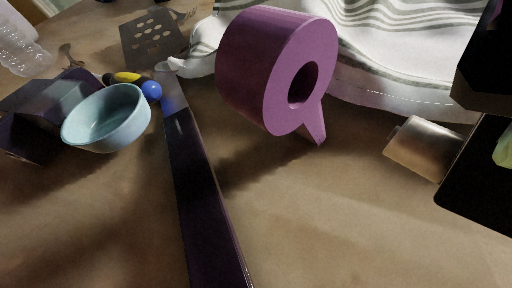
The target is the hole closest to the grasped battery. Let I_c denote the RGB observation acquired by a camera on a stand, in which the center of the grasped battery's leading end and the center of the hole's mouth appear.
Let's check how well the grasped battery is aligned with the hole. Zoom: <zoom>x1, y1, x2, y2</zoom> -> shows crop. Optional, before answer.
<zoom>230, 0, 460, 230</zoom>
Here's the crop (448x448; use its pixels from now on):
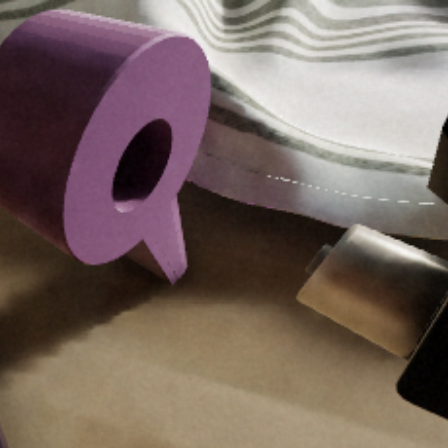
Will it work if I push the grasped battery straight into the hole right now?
Yes. It's lined up and straight, so guide it straight in.
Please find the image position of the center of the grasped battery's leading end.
[314, 257]
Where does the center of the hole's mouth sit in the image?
[143, 168]
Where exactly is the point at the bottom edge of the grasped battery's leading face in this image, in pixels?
[288, 291]
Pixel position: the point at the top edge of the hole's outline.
[166, 121]
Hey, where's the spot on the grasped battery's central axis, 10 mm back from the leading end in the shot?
[384, 291]
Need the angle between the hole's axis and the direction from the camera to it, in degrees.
62°
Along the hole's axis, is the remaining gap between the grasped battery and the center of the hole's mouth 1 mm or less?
No
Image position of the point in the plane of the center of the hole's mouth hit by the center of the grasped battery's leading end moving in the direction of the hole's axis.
[141, 177]
